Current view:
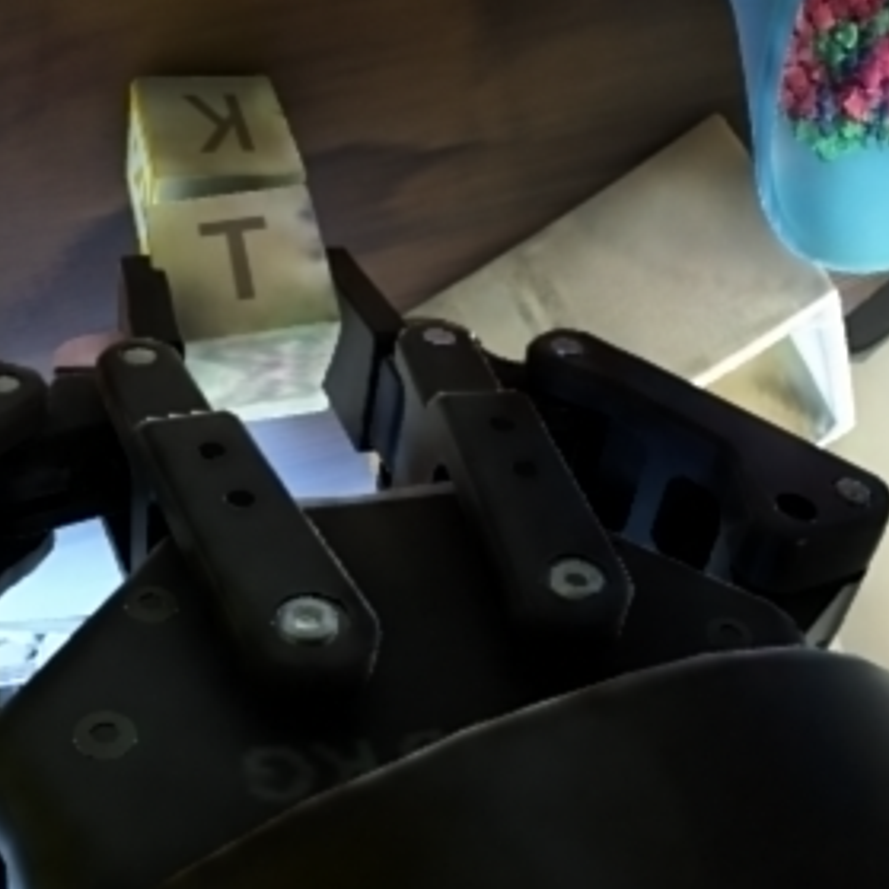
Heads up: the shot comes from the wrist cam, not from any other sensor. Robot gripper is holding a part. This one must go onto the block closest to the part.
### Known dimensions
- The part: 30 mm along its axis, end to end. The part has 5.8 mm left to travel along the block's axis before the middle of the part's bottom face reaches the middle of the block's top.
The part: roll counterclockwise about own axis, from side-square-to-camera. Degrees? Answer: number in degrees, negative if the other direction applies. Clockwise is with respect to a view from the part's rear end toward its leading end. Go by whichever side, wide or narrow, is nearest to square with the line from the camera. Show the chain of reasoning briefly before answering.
Across its leading end, its midline runs from (149, 254) to (303, 235)
Square to the camera, that would run from (150, 259) to (303, 230)
So it's rolled about 6° clockwise
Answer: -6
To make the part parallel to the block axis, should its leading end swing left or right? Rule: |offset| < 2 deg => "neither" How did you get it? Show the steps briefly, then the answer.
Leading end at (227, 245)
30 mm back along its center line: (251, 378)
If it were straight, that would be at (259, 377)
The difference has a component of 8.2 px left
At about 5.81 px/mm, that's 8.2 / 5.81 = 1.4 mm
Its rear end leans asin(1.4 / 30) = 3° that way, so its leading end points right
Answer: Left
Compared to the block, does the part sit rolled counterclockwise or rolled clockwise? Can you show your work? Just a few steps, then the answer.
Across its leading end, its midline runs from (149, 254) to (303, 235)
Matched to the block, that would run from (149, 247) to (302, 242)
So it's rolled about 9° counterclockwise
Answer: Counterclockwise
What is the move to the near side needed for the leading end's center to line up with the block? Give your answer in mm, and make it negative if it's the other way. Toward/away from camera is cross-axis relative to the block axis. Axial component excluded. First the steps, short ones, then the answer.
Leading end at (227, 245), block at (224, 227)
Gap along the axis ≈ 5.8 mm
Pushed straight on, it lands at (221, 222)
Its miss has a component of 5.1 px to the near side
Scale that way ≈ 3.28 px/mm
Offset = 5.1 / 3.28 = 1.6 mm
Answer: -1.6
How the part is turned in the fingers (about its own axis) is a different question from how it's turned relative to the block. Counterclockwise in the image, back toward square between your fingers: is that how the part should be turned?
No
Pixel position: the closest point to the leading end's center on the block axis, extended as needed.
(229, 249)
